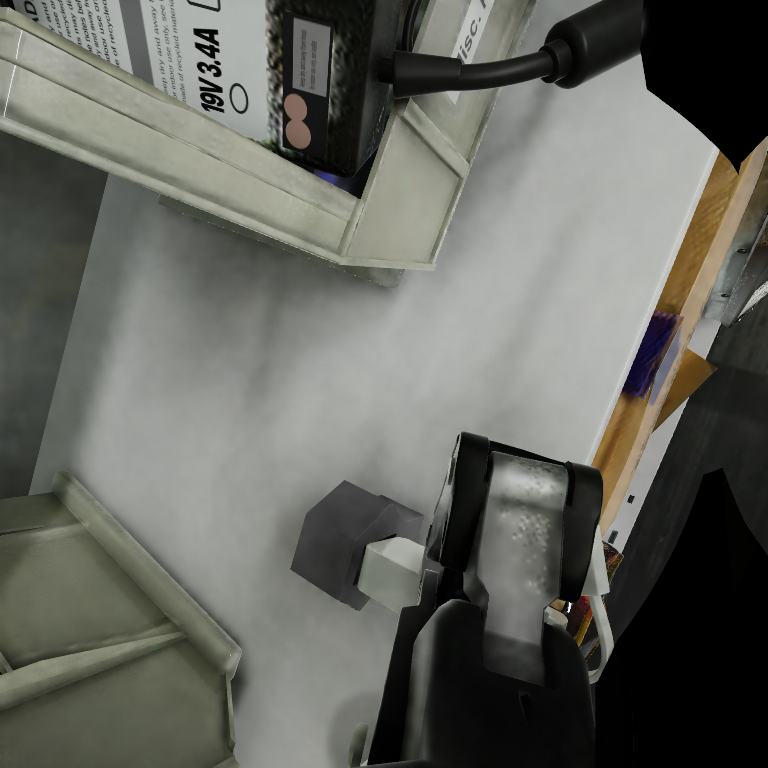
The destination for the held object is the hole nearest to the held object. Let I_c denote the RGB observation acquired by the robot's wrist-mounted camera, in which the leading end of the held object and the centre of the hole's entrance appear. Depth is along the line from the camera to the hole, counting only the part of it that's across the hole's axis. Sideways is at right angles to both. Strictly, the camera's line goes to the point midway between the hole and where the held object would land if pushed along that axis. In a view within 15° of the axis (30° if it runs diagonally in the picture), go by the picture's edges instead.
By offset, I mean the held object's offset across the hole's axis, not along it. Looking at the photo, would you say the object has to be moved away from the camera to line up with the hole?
Yes
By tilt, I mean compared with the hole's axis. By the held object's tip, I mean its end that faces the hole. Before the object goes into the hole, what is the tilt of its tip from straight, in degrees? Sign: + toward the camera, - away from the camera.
-9°
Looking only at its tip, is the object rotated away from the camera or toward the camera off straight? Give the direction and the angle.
Away from the camera, 9°
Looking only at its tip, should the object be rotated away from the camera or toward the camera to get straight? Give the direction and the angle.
Toward the camera, 9°
